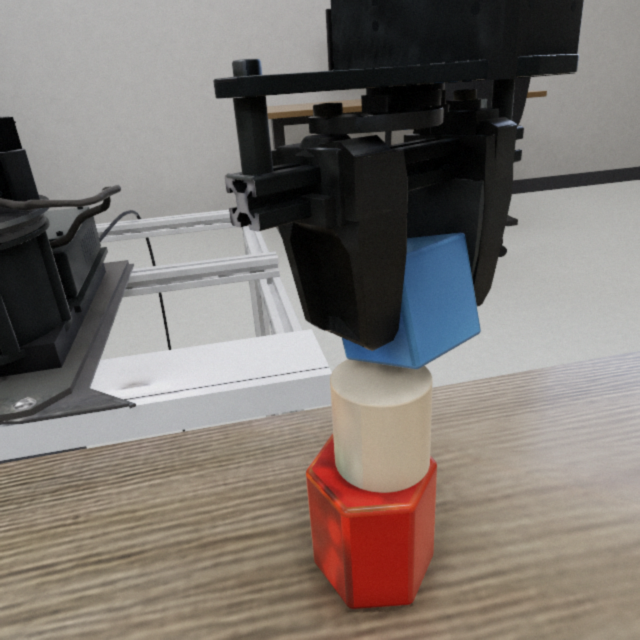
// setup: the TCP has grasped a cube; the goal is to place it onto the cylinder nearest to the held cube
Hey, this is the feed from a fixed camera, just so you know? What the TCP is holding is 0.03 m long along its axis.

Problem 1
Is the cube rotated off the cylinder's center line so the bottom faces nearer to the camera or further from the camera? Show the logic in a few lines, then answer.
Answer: If it were straight, the cube would be seen about 62° from end-on
It's seen about 72° from end-on
Its upper end leans 72 - 62 = 10° further from the camera, so its bottom points nearer to the camera
Answer: nearer
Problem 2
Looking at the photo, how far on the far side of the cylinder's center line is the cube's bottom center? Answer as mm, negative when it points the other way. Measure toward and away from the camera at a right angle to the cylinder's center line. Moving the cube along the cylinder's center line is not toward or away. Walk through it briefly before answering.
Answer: Bottom at [412, 346], cylinder at [380, 376]
Gap along the axis ≈ 4.3 mm
Pushed straight on, it lands at [412, 359]
Its miss has a component of 16.7 px further from the camera
Scale that way ≈ 1.75 px/mm
Offset = 16.7 / 1.75 = 9.5 mm
Answer: 9.5
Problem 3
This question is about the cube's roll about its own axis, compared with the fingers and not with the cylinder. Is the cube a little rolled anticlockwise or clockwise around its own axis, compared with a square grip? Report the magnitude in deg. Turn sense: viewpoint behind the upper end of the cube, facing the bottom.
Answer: clockwise, 1 degree
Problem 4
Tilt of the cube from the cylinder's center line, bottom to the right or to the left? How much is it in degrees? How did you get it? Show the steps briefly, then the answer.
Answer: Bottom at [412, 346]
10 mm back along its center line: [406, 314]
If it were straight, that would be at [413, 315]
The difference has a component of 6.7 px to the left
At about 3.54 px/mm, that's 6.7 / 3.54 = 1.9 mm
Its upper end leans asin(1.9 / 10) = 11° that way, so its bottom points to the right
Answer: right, 11 degrees
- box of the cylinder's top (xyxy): [329, 351, 432, 405]
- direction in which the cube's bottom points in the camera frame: [0.23, 0.95, 0.23]
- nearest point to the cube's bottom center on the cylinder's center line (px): [380, 362]
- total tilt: 15 degrees
